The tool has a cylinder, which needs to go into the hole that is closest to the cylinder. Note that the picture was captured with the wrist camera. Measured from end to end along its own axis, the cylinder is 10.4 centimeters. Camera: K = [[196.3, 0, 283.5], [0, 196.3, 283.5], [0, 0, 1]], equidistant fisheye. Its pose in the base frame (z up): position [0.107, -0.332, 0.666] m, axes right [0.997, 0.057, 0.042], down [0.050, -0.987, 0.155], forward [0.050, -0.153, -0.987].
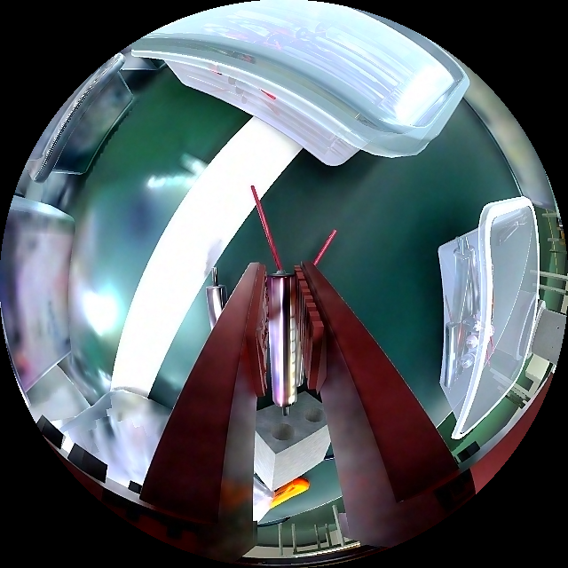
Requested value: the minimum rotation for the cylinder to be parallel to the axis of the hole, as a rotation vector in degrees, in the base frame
[1, 0, -6]

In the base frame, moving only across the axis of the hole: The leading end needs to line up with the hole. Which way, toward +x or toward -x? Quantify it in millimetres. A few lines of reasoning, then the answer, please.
Move to the right ≈ -0.3 mm, along [0.99, -0.02, 0.13]
Move away from the viewer ≈ -2.5 mm, along [0.13, 0.00, -0.99]
x: -0.3 × 0.99 + -2.5 × 0.13 = -0.6 mm
Answer: -x, 0.6 mm

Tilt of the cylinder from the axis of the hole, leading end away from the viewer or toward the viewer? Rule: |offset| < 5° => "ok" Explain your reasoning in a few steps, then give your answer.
Leading end at [285, 414]
50 mm back along its center line: [281, 325]
If it were straight, that would be at [295, 326]
The difference has a component of 0.3 px away from the viewer
At about 0.89 px/mm, that's 0.3 / 0.89 = 0.3 mm
Its tail end leans asin(0.3 / 50) = 0° that way
Answer: ok

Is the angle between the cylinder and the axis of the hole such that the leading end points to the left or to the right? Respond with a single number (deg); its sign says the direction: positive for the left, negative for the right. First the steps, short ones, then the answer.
Leading end at [285, 414]
50 mm back along its center line: [281, 325]
If it were straight, that would be at [295, 326]
The difference has a component of 13.2 px to the left
At about 2.51 px/mm, that's 13.2 / 2.51 = 5.3 mm
Its tail end leans asin(5.3 / 50) = 6° that way, so its leading end points to the right
Answer: -6

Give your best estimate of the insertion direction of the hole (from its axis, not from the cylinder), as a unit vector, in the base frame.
[-0.02, -1.00, 0.00]

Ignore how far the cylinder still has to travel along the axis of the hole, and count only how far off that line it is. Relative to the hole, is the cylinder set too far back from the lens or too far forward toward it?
Too far back from the lens, 2.5 mm.

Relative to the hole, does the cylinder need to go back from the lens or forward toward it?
Forward toward the lens, 2.5 mm.

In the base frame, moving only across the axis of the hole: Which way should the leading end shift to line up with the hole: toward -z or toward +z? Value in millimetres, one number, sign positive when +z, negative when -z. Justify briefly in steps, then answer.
Move to the right ≈ -0.3 mm, along [0.99, -0.02, 0.13]
Move away from the viewer ≈ -2.5 mm, along [0.13, 0.00, -0.99]
z: -0.3 × 0.13 + -2.5 × -0.99 = 2.4 mm
Answer: 2.4
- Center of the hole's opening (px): [282, 431]

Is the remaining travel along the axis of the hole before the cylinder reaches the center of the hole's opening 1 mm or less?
No
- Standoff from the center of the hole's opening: 12.1 mm
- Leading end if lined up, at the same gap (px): [284, 417]
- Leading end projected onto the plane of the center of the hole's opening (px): [283, 428]
